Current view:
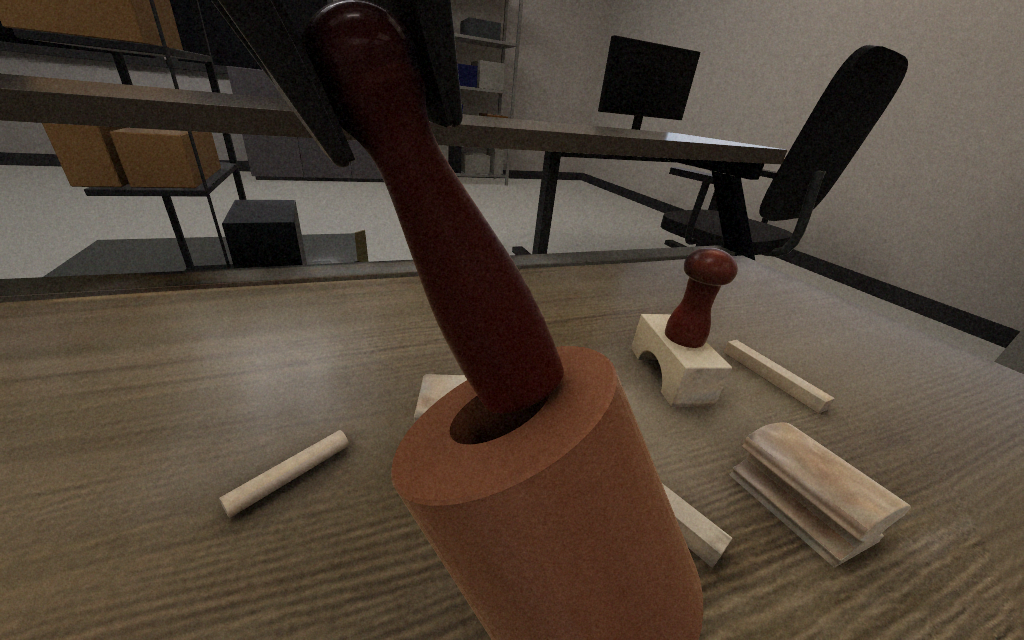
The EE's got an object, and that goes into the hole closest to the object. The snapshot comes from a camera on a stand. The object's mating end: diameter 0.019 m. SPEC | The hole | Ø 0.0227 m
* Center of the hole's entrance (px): (499, 406)
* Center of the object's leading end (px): (524, 388)
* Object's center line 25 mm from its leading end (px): (470, 277)
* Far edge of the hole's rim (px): (491, 386)
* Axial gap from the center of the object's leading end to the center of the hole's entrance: 1.4 mm
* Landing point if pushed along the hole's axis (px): (527, 393)
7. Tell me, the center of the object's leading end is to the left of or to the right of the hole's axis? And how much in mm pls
Right, 6.3 mm
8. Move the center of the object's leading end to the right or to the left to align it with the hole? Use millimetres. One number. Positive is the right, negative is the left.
-6.3
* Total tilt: 0°
